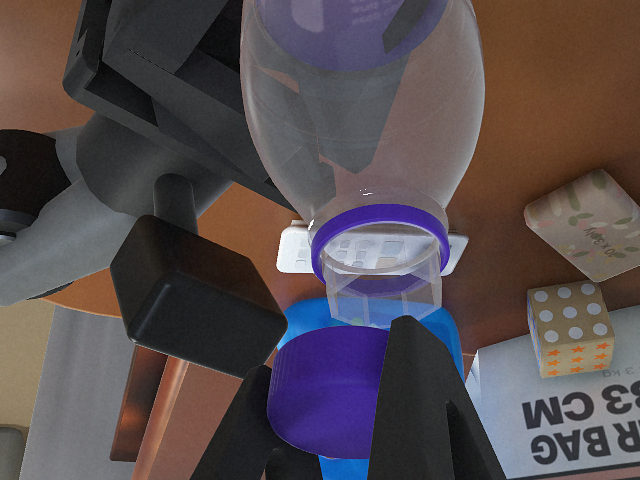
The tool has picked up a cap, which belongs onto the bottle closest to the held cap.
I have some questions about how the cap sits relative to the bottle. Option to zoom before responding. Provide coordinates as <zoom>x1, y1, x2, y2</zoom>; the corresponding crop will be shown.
<zoom>200, 190, 490, 480</zoom>
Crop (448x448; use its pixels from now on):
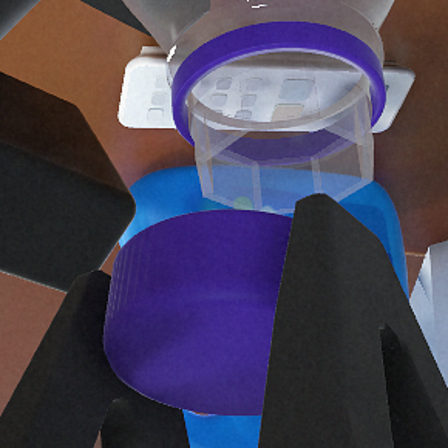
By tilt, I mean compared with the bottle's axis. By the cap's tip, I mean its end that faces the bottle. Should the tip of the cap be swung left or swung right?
It should be swung left.
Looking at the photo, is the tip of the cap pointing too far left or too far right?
It's pointing too far right.
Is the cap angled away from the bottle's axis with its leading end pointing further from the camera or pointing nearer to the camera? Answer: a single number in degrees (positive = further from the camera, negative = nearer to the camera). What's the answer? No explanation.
5
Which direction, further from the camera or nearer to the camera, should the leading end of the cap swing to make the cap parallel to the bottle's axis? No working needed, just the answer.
nearer
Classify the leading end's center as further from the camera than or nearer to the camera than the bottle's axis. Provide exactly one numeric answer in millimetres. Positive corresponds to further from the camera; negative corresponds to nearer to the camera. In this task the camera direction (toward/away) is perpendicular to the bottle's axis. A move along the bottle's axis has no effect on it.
-3.3
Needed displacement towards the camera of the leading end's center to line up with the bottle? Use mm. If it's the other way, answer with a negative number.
-3.3
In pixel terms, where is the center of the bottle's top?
(286, 171)
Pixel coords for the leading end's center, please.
(235, 277)
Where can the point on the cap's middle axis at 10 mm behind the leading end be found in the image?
(233, 354)
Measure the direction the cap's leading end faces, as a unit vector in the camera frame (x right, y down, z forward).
[0.04, -0.75, 0.66]
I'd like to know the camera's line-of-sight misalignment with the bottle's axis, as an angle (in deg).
59 deg
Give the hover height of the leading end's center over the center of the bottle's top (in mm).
16.2 mm
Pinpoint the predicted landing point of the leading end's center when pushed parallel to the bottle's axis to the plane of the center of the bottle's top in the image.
(226, 162)
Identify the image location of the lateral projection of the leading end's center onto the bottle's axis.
(298, 284)
